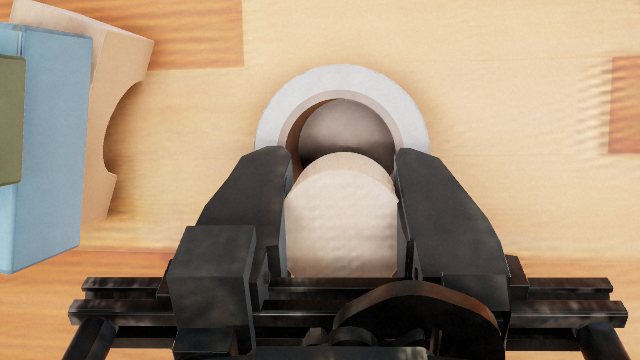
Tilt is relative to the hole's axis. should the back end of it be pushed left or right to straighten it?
left
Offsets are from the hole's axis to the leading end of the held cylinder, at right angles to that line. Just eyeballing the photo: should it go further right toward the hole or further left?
It should go further left.
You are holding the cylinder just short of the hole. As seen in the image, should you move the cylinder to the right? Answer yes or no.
No
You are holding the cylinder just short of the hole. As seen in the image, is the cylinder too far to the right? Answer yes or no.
Yes
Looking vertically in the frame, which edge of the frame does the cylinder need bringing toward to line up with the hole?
The top edge
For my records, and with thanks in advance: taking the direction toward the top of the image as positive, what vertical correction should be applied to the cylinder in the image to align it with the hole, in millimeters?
+12.9 mm
